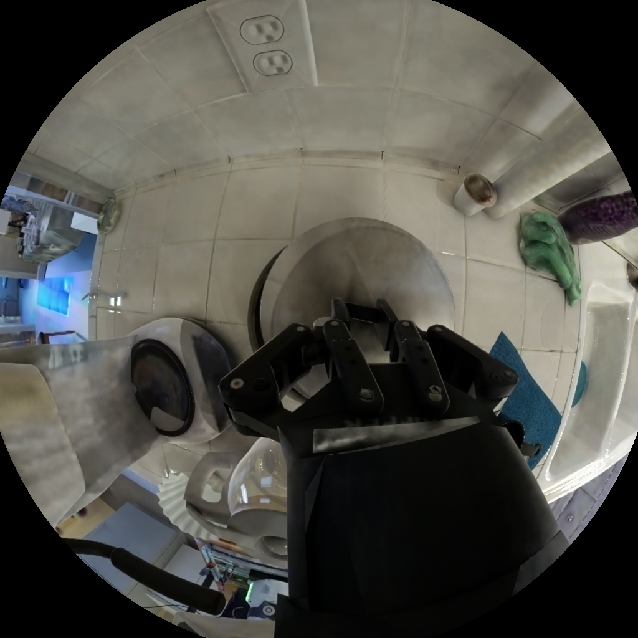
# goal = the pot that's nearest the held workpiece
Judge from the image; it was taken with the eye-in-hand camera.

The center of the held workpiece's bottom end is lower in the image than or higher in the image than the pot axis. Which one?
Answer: higher
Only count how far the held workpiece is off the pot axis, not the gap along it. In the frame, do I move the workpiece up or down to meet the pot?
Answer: down
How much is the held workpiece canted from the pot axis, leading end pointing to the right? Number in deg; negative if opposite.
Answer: 0.9
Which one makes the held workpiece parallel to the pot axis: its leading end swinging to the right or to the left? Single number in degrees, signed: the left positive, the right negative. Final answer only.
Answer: 0.9
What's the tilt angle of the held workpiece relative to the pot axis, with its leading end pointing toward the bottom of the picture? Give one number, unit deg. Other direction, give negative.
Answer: 1.8
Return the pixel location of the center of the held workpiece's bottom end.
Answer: (359, 314)
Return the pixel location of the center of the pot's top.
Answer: (335, 322)
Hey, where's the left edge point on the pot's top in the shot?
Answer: (246, 321)
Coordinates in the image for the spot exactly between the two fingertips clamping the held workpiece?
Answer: (358, 310)
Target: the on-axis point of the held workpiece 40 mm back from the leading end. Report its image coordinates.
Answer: (362, 313)
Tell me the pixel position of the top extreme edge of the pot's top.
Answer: (335, 229)
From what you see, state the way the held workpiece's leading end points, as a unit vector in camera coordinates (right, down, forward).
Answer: [0.12, 0.00, 0.99]
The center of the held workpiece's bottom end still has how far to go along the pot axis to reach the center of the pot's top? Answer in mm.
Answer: Unclear from nearly end-on: roughly 7 to 29 mm. A look from the side would help.
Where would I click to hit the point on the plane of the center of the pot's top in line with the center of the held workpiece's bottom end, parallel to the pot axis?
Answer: (358, 314)
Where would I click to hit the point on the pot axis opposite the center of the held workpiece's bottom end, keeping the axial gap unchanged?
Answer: (335, 322)
